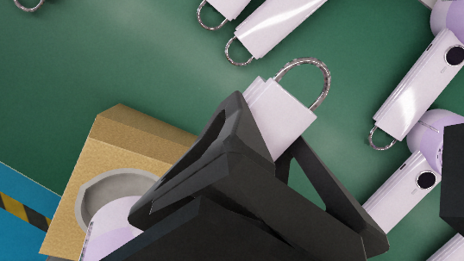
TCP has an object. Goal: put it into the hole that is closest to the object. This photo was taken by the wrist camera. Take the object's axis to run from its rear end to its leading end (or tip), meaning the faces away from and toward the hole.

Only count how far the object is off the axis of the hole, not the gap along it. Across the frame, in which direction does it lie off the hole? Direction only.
right

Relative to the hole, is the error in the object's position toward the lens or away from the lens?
Toward the lens

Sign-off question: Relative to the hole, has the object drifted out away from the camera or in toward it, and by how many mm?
In toward the camera, 10.1 mm
